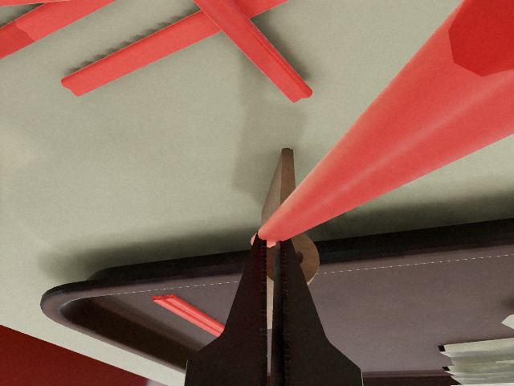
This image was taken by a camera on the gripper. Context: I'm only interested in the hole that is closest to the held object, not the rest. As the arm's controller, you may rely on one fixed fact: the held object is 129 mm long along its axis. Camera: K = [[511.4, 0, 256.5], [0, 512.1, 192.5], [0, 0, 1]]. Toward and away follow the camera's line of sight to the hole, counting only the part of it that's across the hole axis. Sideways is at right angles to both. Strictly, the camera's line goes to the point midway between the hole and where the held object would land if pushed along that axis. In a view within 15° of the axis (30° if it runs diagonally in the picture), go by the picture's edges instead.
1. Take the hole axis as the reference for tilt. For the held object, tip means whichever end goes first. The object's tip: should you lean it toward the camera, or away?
toward
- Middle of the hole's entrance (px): (289,256)
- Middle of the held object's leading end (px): (262,242)
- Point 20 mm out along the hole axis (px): (305,225)
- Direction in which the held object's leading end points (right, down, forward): [-0.06, 0.15, 0.99]
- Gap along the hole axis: 1.5 mm
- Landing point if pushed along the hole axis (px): (261,244)
